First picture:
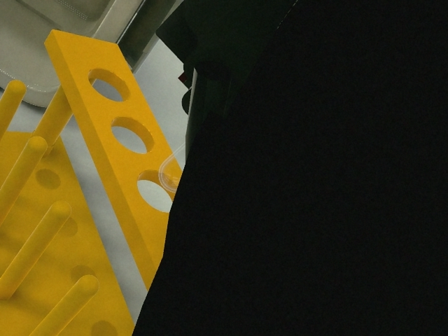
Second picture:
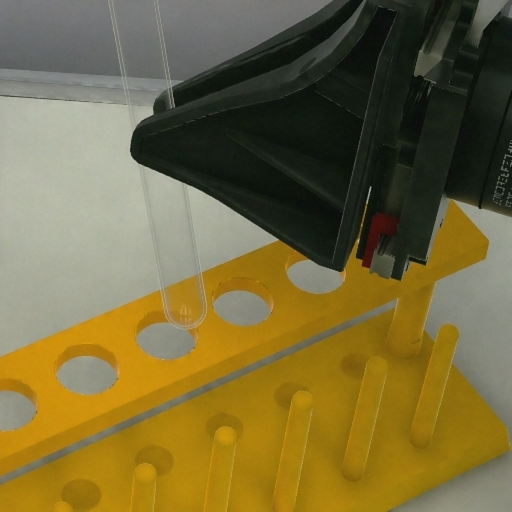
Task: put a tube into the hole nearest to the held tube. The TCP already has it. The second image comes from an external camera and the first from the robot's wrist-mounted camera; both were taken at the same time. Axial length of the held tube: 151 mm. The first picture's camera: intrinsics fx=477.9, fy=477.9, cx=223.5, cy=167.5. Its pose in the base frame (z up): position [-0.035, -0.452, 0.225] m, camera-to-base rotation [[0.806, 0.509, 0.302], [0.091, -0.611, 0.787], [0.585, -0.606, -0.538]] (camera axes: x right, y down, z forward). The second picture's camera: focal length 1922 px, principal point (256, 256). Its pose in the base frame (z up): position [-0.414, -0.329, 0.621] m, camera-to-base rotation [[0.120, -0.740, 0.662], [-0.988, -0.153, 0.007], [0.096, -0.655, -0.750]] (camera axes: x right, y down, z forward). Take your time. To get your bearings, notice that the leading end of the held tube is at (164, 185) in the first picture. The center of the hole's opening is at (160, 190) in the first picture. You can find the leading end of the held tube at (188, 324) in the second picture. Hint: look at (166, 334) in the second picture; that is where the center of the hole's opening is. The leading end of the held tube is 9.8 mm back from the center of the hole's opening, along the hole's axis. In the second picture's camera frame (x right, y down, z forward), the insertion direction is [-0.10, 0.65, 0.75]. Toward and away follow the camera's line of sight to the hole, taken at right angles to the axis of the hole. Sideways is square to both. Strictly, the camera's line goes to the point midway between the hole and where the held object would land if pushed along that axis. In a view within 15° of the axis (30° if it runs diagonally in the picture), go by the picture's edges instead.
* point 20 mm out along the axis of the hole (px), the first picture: (185, 162)
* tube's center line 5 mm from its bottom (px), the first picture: (172, 178)
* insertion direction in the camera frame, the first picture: [-0.59, 0.61, 0.54]
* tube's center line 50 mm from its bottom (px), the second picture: (168, 208)
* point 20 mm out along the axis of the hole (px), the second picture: (169, 297)
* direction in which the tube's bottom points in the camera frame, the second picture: [0.11, 0.79, 0.60]
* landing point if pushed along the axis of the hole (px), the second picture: (186, 342)
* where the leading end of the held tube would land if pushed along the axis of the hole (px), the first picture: (152, 199)

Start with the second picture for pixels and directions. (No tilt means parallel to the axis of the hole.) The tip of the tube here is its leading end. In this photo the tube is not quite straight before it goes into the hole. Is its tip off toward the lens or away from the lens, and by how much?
Toward the lens, 11°

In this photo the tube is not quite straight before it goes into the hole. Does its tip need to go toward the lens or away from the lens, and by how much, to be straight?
Away from the lens, 11°

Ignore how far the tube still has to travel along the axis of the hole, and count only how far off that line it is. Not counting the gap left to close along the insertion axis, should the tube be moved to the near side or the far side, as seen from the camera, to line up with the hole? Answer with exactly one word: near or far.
far

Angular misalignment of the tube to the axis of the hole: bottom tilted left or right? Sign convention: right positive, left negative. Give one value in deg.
12
